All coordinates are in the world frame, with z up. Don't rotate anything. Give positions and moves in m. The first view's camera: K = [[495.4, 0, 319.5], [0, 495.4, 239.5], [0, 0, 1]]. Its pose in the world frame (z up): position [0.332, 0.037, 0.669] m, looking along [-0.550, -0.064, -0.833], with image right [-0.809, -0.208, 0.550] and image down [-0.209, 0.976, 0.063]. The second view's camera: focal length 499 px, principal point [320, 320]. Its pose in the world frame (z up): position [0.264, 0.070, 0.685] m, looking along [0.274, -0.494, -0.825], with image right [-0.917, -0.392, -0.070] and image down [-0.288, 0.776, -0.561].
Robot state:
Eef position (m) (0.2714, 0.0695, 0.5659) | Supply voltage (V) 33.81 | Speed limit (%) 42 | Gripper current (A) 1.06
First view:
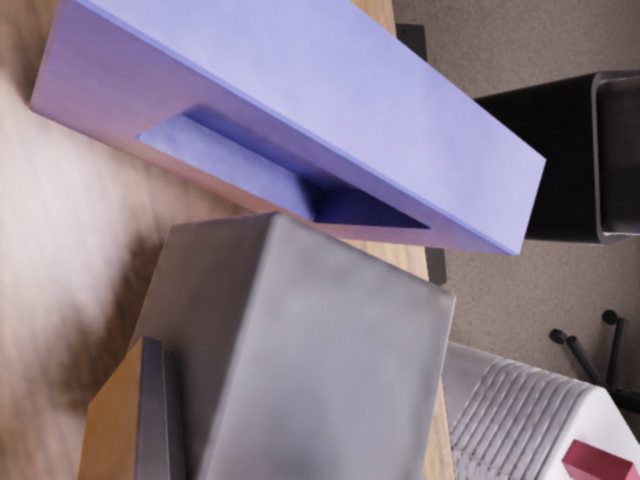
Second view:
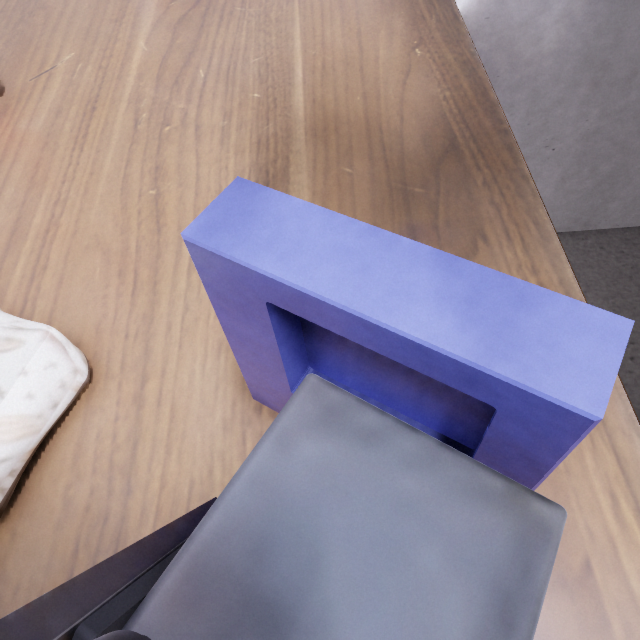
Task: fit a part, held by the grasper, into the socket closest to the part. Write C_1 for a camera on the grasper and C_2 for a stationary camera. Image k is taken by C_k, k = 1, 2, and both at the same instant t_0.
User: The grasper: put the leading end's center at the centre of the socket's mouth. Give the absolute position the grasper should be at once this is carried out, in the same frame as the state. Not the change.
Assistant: (0.2860, 0.0545, 0.5671)
